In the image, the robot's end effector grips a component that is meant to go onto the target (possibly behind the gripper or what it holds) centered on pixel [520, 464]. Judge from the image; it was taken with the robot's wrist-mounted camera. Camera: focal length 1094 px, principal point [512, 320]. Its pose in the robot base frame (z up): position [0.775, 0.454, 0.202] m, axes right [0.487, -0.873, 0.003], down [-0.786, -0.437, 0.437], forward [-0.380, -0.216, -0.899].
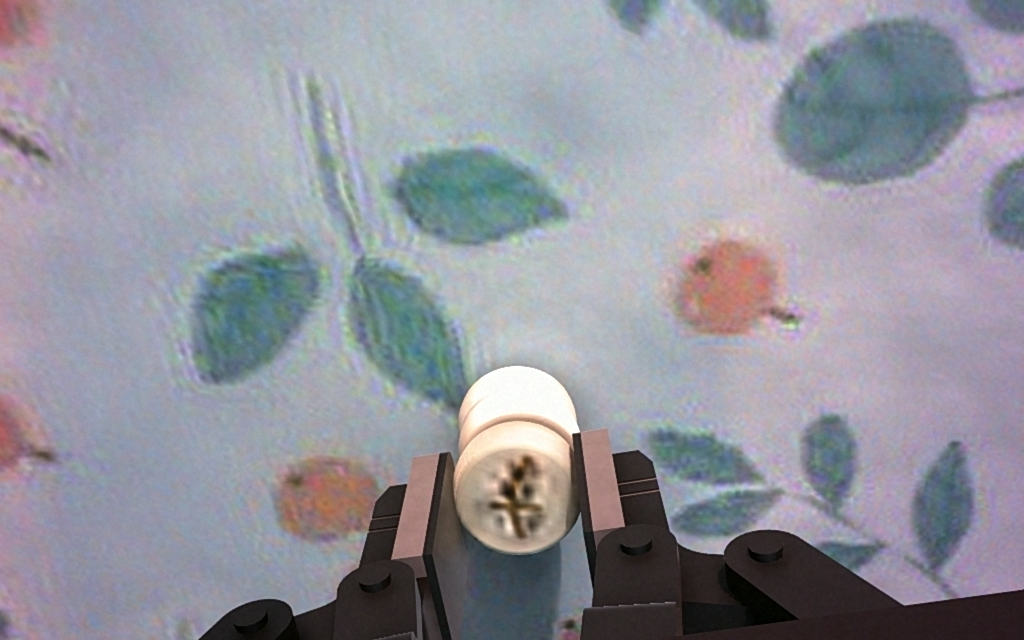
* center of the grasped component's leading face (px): [519, 475]
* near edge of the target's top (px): [519, 411]
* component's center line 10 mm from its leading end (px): [517, 500]
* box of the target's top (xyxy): [459, 411, 580, 513]
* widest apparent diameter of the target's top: 121 px
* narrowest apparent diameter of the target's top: 101 px
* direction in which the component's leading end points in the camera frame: [0.03, -0.32, 0.95]
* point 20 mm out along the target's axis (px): [521, 525]
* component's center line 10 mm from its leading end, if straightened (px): [519, 506]
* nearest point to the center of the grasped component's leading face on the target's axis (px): [520, 474]
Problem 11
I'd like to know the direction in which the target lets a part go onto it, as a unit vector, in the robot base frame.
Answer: [0.00, 0.00, -1.00]
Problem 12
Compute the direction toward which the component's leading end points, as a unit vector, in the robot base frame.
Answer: [-0.10, -0.09, -0.99]
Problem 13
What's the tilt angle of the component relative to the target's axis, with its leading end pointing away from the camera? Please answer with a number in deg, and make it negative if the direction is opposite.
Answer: +7.4
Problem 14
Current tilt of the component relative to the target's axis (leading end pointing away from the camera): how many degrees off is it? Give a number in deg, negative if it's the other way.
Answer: +7.4
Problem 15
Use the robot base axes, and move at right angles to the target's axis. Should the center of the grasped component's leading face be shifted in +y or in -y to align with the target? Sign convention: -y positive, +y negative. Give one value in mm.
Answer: +0.2
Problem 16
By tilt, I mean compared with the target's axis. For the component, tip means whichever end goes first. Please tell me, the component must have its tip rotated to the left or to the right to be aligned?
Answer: To the left.
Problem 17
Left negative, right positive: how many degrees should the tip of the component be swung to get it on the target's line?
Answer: -1.7°
